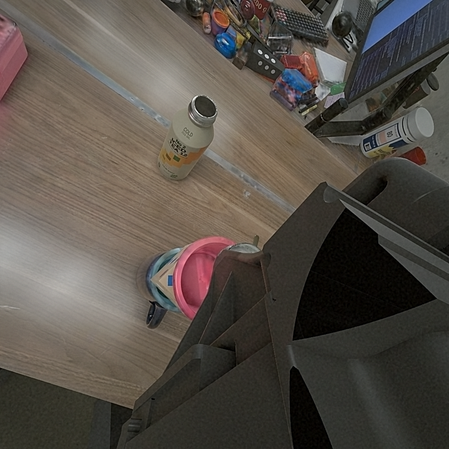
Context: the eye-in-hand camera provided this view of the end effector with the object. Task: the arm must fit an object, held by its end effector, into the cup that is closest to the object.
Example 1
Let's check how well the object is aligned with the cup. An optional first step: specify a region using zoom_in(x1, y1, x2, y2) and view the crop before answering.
zoom_in(150, 210, 300, 360)
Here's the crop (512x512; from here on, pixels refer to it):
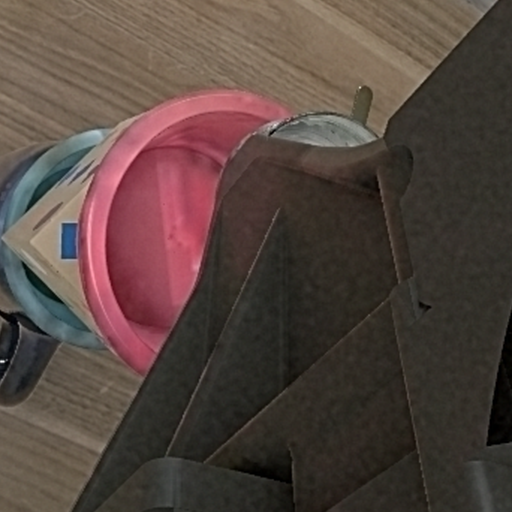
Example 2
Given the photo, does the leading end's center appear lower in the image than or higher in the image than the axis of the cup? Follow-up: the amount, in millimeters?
6.8 mm higher
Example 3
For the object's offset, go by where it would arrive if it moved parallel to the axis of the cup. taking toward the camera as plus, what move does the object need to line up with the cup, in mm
+3.1 mm
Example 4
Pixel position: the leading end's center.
[293, 207]
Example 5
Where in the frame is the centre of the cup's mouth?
[231, 238]
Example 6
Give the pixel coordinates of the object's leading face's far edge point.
[368, 209]
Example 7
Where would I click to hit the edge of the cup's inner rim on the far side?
[342, 238]
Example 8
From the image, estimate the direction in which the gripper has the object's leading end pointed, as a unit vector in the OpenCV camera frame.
[-0.41, 0.16, 0.90]
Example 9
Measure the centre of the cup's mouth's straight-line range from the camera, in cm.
18.8 cm
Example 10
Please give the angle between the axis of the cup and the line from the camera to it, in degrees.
24
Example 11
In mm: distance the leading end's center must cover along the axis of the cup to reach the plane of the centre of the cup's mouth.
24.9 mm
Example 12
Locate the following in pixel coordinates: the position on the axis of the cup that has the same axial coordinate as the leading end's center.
[280, 241]
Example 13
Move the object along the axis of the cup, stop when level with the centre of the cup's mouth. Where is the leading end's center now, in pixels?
[244, 208]
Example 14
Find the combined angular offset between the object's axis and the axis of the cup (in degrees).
2
